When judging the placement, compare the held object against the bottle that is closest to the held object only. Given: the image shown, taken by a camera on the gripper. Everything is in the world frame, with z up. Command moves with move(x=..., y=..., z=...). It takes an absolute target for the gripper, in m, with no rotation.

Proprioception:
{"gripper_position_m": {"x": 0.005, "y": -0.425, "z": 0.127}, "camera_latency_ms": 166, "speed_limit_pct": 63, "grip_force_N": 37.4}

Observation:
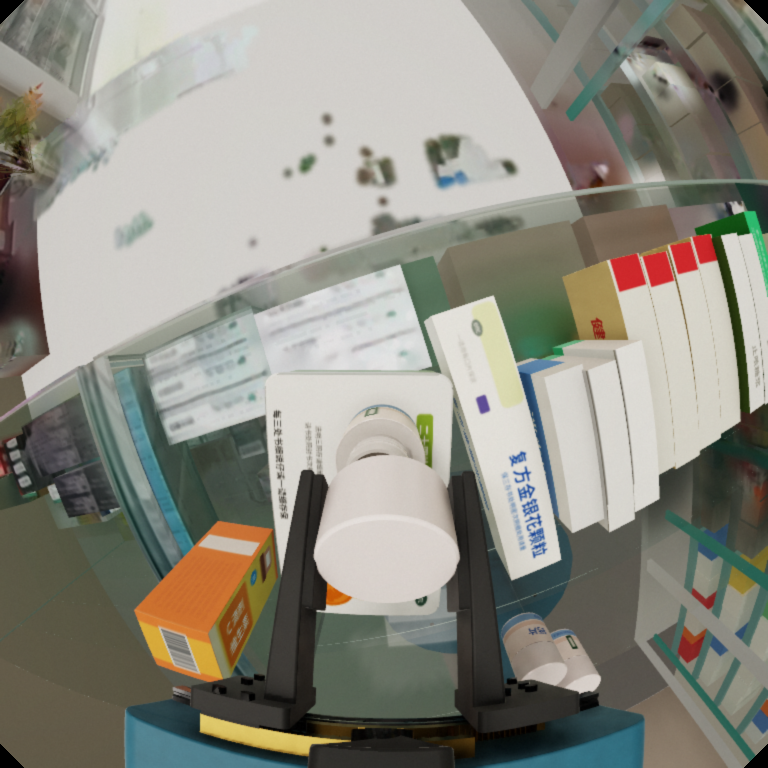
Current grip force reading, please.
37.4 N

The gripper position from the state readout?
{"x": 0.005, "y": -0.425, "z": 0.127}
